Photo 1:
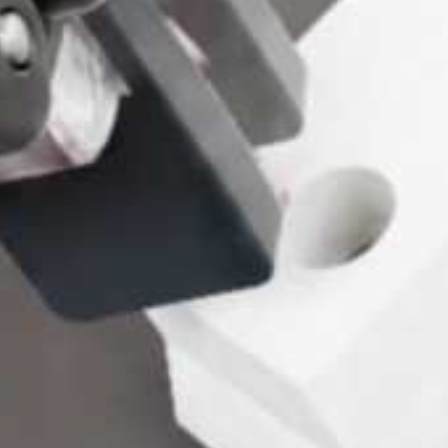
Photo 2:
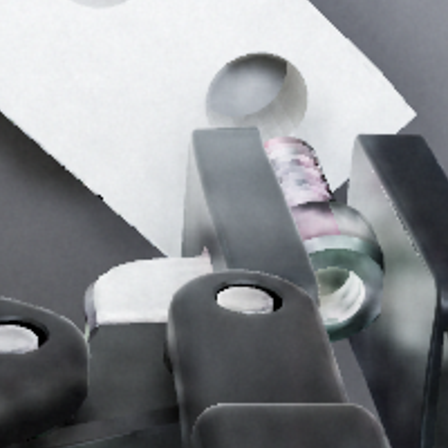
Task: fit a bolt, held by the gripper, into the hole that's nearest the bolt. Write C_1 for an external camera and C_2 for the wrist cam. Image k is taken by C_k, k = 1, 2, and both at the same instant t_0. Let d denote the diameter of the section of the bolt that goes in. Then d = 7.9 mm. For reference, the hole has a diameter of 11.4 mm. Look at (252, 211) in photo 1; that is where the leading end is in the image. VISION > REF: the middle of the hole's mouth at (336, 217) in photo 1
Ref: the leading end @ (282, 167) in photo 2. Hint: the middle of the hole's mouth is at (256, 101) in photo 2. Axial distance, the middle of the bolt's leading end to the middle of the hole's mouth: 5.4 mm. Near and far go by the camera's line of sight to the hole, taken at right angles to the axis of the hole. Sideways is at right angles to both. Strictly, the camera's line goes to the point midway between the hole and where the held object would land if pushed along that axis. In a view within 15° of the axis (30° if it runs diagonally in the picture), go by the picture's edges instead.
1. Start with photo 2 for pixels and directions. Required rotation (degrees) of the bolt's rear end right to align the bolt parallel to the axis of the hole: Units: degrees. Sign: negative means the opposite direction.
5

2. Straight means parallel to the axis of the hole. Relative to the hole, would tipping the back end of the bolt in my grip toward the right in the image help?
Yes

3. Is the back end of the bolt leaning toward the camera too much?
No

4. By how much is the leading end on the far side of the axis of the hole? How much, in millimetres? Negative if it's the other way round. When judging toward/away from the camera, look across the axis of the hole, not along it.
6

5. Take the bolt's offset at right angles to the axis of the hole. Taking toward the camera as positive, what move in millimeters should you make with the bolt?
6 mm
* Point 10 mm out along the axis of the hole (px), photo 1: (291, 150)
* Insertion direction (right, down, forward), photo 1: [0.40, 0.62, 0.68]
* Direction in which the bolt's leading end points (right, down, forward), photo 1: [0.54, 0.59, 0.61]
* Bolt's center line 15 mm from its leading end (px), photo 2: (310, 246)
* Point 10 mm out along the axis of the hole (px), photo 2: (275, 134)
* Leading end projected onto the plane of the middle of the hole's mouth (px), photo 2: (271, 149)
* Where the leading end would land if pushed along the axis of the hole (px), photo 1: (276, 247)
